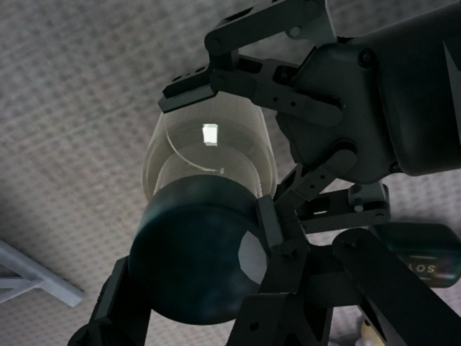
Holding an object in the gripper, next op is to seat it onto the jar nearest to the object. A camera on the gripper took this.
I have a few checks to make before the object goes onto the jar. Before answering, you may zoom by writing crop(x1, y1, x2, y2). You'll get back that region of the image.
crop(80, 106, 320, 346)
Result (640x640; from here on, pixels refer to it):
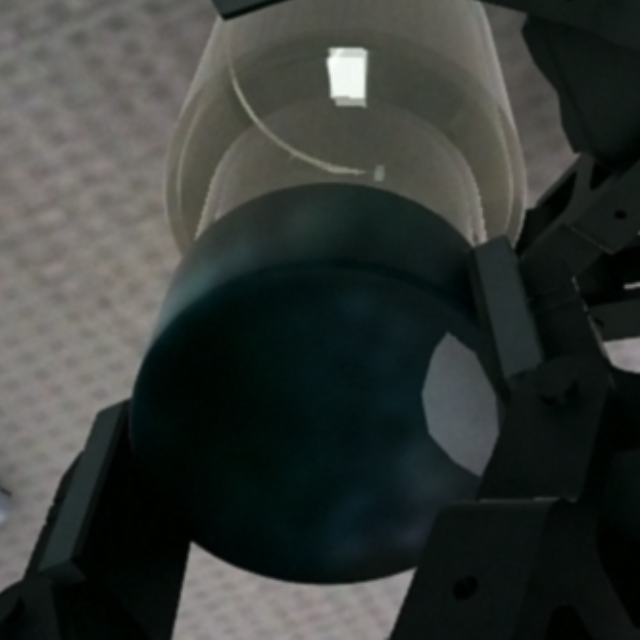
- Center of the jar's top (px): (340, 300)
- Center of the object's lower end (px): (333, 337)
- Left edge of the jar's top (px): (182, 292)
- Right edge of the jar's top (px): (494, 309)
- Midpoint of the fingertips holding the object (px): (326, 373)
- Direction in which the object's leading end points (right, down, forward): [-0.04, -0.40, 0.92]
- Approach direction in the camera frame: [-0.02, -0.50, 0.86]
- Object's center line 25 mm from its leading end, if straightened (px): (326, 441)
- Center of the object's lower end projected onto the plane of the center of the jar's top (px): (334, 315)
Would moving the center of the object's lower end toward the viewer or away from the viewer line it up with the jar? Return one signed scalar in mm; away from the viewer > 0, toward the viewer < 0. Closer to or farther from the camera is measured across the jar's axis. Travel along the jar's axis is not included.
-3.4
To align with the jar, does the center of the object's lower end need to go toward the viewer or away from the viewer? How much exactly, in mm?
Toward, 3.4 mm
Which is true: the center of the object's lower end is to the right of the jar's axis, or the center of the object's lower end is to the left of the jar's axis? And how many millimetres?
Left, 0.9 mm
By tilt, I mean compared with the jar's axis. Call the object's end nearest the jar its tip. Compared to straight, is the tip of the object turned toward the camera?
No
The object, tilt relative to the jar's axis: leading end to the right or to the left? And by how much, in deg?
Left, 1 deg
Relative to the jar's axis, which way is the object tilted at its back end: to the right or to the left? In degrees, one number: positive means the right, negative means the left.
1
